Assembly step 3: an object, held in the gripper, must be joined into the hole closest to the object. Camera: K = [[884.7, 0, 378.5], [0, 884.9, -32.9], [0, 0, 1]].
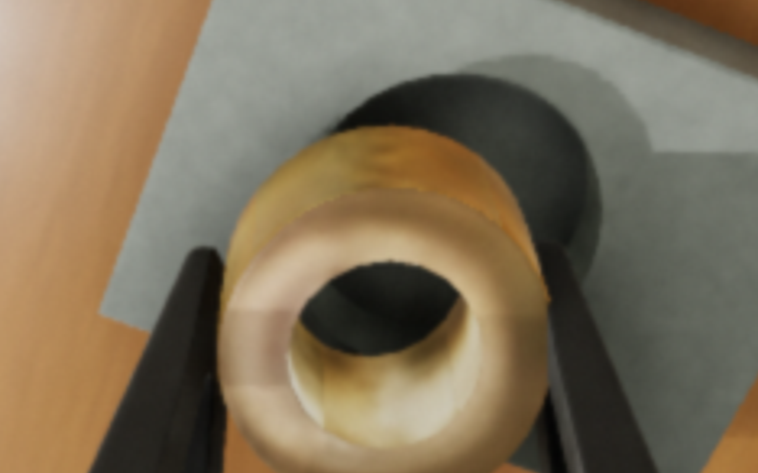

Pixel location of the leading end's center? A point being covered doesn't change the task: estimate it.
(374, 276)

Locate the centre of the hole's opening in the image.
(443, 227)

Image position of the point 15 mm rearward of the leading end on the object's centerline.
(371, 344)

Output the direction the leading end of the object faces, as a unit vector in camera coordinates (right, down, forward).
[0.02, -0.23, 0.97]

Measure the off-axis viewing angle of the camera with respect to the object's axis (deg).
33°

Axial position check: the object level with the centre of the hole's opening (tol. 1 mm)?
no

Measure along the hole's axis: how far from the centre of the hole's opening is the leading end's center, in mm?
7.4 mm

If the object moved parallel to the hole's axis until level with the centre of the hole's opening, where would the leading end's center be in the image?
(376, 248)

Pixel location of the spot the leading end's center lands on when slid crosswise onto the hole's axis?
(445, 254)

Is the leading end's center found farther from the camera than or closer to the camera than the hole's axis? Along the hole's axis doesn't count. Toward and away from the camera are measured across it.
farther

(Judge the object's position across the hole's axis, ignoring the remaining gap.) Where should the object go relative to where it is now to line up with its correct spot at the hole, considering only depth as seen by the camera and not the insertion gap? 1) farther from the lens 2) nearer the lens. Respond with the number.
2

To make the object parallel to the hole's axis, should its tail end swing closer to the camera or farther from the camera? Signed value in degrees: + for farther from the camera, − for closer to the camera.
0

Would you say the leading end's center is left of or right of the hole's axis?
left

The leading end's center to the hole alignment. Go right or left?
right
